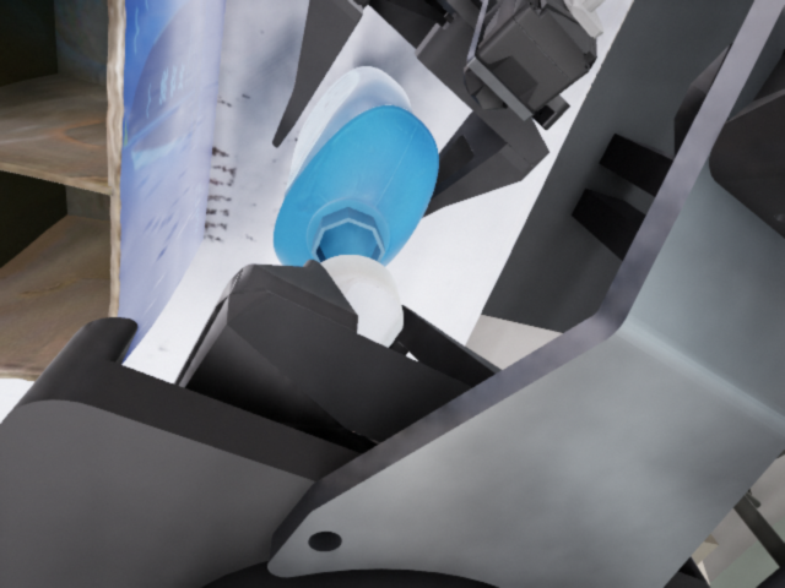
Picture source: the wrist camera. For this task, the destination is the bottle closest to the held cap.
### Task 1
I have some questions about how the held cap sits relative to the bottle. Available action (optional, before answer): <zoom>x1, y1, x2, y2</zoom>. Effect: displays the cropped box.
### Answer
<zoom>270, 160, 470, 360</zoom>
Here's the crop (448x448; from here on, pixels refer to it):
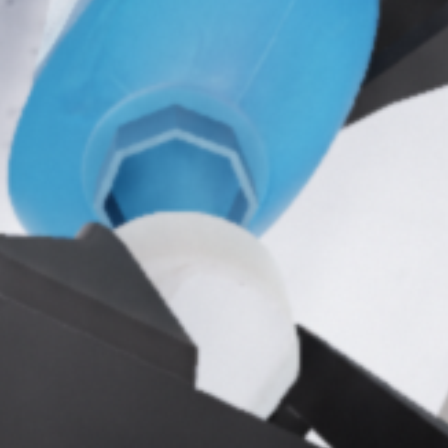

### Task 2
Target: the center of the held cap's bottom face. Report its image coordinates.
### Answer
(179, 308)

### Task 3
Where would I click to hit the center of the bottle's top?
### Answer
(177, 206)

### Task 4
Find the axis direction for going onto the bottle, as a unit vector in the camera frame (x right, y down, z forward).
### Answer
[-0.10, -0.51, 0.85]

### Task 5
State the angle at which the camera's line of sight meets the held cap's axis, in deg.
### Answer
31

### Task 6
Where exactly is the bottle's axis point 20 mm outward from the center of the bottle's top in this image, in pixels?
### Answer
(179, 265)

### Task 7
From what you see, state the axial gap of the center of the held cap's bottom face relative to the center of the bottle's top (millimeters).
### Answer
24

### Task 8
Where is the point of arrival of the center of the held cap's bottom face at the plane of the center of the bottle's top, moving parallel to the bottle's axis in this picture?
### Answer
(176, 232)

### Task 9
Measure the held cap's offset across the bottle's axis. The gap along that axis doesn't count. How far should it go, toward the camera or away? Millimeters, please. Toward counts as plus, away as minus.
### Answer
+5 mm

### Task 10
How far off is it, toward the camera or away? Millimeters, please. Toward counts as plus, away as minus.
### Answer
-5 mm
